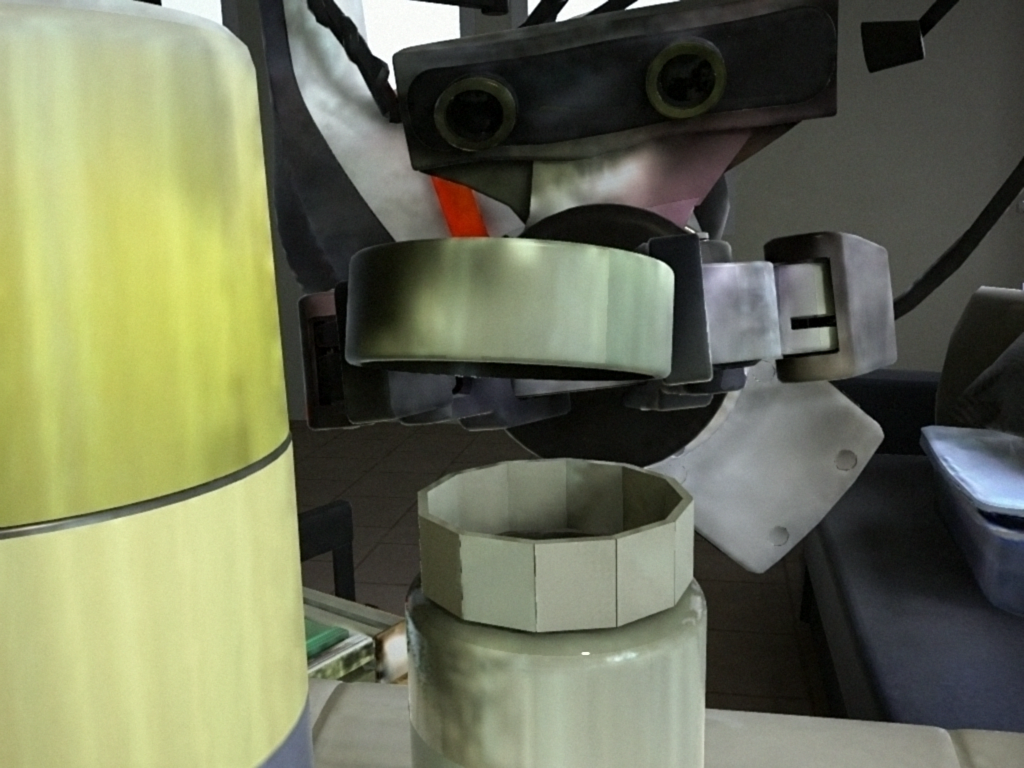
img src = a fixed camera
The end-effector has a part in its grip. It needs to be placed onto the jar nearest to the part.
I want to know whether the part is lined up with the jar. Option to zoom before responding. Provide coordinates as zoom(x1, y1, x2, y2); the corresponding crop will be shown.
zoom(270, 60, 890, 680)
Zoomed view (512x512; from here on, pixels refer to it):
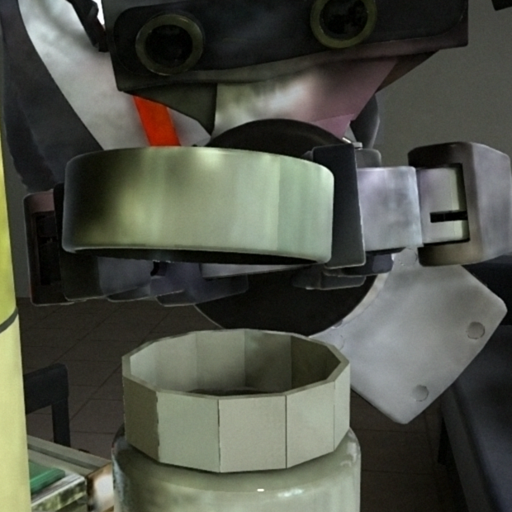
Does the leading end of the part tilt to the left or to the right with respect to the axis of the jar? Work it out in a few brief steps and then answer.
Leading end at x=195, y=257
10 mm back along its center line: x=198, y=197
If it were straight, that would be at x=194, y=197
The difference has a component of 4.1 px to the right
At about 6.09 px/mm, that's 4.1 / 6.09 = 0.7 mm
Its top leans asin(0.7 / 10) = 4° that way, so its leading end points to the left
=> Left
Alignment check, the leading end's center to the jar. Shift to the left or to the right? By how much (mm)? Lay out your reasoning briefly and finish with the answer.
Leading end at x=195, y=257, jar at x=232, y=359
Gap along the axis ≈ 17.6 mm
Pushed straight on, it lands at x=198, y=359
Its miss has a component of 34.1 px to the left
Scale that way ≈ 5.91 px/mm
Offset = 34.1 / 5.91 = 5.8 mm
=> Right, 5.8 mm
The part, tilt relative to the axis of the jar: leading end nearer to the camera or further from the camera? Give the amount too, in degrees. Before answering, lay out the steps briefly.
If it were straight, the part would be seen about 80° from end-on
It's seen about 93° from end-on
Its top leans 93 - 80 = 13° further from the camera, so its leading end points nearer to the camera
=> Nearer, 13°
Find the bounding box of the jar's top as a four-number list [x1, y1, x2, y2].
[120, 329, 346, 399]
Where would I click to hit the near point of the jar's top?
x=236, y=399
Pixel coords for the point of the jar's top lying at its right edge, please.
x=347, y=357
